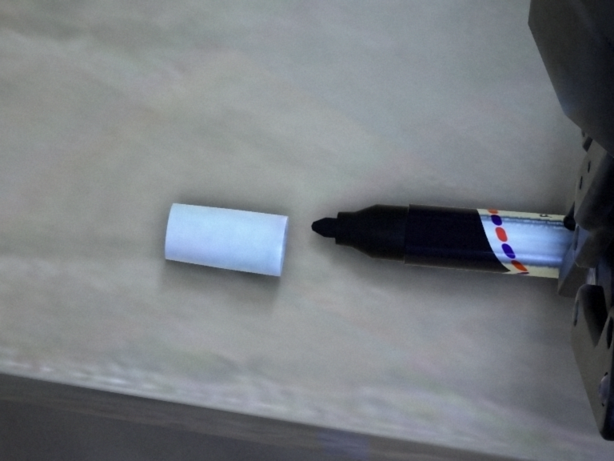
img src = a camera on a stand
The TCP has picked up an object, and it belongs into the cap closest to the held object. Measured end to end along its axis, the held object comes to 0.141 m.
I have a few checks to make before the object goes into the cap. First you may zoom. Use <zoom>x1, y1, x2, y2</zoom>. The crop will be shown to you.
<zoom>250, 130, 440, 320</zoom>
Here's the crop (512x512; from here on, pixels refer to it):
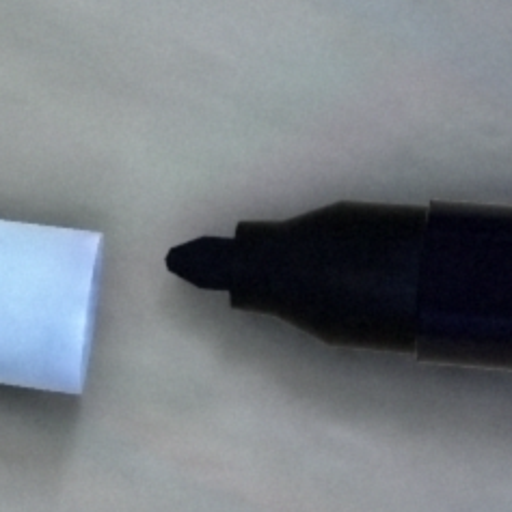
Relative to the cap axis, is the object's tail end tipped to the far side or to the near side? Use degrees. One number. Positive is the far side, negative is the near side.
-5
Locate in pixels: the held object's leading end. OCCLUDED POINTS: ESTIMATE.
[164, 259]
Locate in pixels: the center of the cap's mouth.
[91, 313]
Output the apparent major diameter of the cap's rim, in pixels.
159
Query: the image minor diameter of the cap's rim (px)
9
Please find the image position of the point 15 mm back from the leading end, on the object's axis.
[332, 273]
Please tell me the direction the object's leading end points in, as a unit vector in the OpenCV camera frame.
[-0.99, -0.08, 0.12]
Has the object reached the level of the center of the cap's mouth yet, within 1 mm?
No
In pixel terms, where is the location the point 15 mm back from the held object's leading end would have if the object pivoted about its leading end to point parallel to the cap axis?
[331, 281]
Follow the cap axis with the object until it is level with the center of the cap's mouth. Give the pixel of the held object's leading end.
[103, 250]
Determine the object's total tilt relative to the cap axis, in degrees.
5
